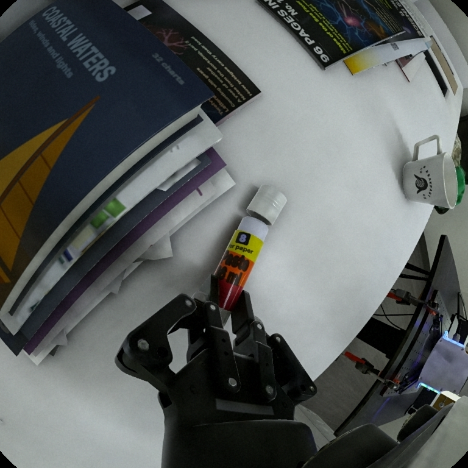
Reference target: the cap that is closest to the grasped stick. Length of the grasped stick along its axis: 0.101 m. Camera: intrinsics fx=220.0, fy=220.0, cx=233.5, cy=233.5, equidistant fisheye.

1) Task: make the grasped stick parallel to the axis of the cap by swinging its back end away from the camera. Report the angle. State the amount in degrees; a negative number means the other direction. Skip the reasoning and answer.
8
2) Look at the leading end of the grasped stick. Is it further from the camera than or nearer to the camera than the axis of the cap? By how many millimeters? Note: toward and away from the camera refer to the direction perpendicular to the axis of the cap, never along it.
Hard to tell from this view: somewhere between 6.0 mm nearer and 13.0 mm further. I'd look again from closer, or from another side.
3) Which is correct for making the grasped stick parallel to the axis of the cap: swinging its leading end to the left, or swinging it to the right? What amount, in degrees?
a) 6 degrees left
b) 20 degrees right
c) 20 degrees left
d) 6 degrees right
d
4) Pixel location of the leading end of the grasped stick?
(256, 222)
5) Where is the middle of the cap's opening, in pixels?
(259, 217)
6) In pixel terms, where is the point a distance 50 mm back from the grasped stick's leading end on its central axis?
(233, 270)
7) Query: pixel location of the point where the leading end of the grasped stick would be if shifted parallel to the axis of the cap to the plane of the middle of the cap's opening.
(259, 217)
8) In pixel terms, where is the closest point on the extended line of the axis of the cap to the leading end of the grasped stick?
(256, 222)
